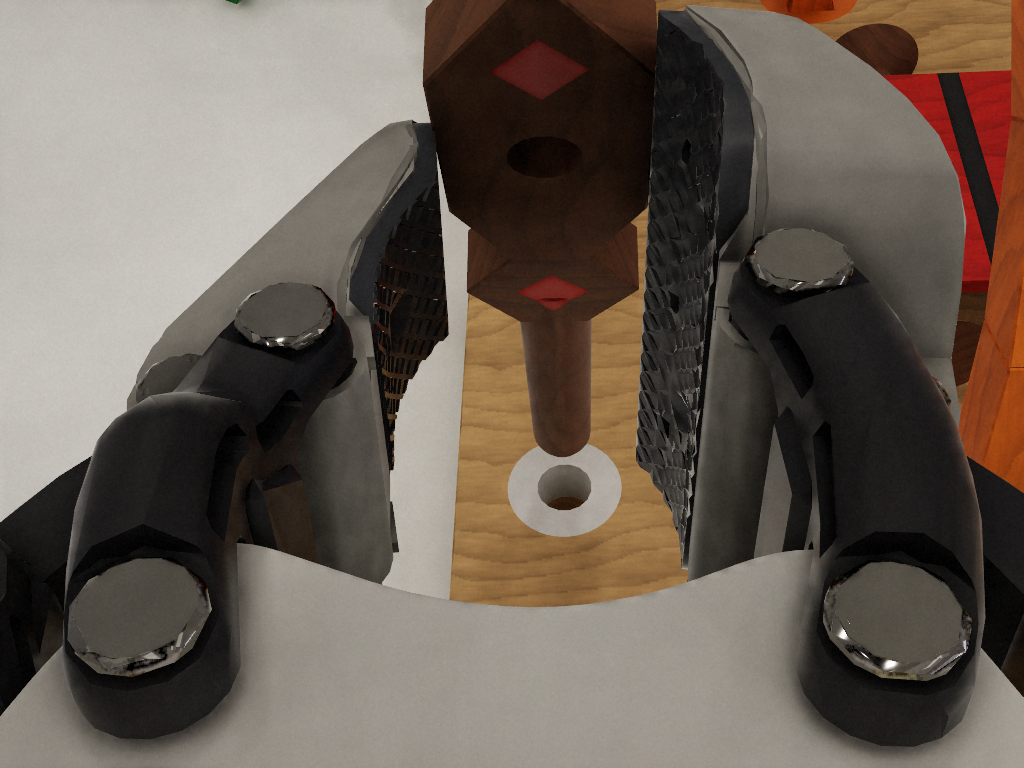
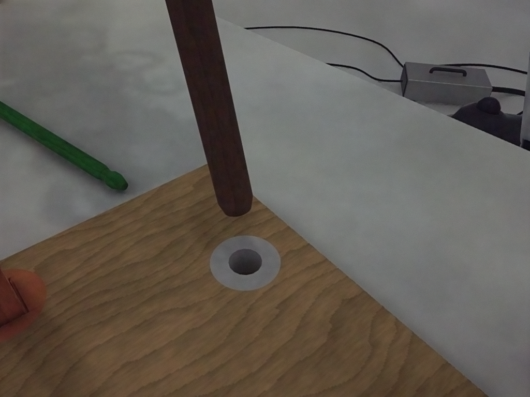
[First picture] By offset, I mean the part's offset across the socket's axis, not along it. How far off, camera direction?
2.9 mm too close to the camera.
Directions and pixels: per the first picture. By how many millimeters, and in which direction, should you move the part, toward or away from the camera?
2.9 mm away from the camera
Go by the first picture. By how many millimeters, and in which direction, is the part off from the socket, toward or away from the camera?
2.9 mm toward the camera
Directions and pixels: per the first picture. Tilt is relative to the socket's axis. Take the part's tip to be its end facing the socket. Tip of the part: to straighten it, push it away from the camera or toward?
Toward
